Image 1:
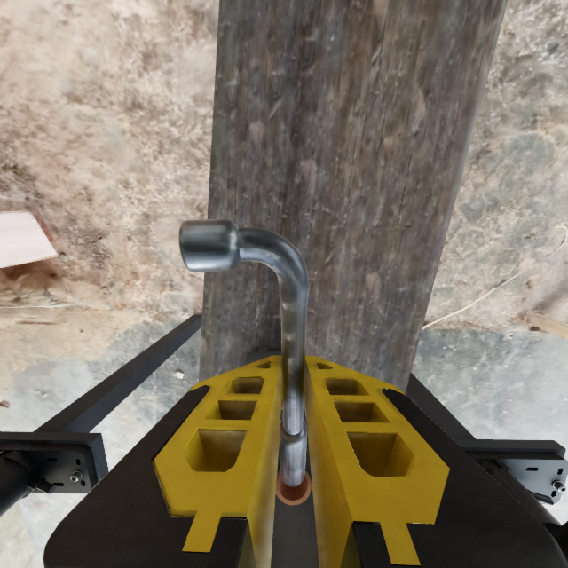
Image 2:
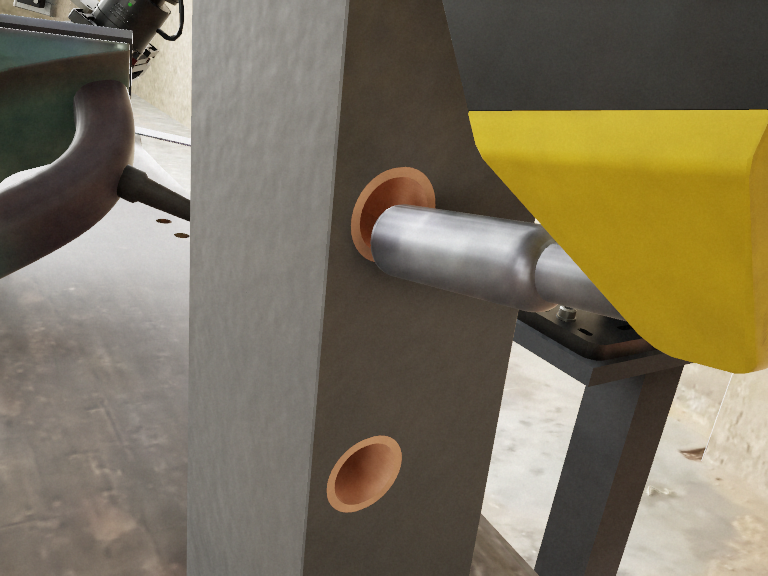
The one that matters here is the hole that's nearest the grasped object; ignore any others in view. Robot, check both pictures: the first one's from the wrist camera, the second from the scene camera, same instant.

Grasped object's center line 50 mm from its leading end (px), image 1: [291, 409]
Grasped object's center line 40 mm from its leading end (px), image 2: [560, 271]
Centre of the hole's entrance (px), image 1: [292, 483]
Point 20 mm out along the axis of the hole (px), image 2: [462, 252]
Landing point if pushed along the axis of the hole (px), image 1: [292, 474]
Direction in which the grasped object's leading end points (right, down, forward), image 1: [0.03, 0.92, 0.39]
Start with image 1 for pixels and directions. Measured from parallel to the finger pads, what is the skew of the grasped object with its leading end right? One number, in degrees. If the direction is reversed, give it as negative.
1
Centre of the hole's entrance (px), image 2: [394, 215]
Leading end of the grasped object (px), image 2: [397, 239]
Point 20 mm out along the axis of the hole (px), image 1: [292, 451]
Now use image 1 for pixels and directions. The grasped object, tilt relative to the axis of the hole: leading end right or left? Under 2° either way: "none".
none
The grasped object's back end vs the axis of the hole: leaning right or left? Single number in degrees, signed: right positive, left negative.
-1
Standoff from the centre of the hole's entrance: 2 mm
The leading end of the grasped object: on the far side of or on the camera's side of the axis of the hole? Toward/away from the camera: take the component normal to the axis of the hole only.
Far side
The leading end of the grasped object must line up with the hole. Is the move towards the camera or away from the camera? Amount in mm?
Towards, 4 mm
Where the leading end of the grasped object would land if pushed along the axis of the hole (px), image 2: [390, 236]
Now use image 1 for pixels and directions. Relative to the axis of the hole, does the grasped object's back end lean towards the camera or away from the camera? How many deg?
Towards, 13°
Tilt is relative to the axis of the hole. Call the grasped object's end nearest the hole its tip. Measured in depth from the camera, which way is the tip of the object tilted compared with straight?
Away from the camera
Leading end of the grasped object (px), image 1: [292, 471]
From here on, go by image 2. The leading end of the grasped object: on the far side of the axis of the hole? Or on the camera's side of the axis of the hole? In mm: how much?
Far side, 2 mm
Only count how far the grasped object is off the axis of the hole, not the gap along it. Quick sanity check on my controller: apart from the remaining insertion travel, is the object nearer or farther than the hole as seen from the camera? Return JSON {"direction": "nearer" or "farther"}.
{"direction": "farther"}
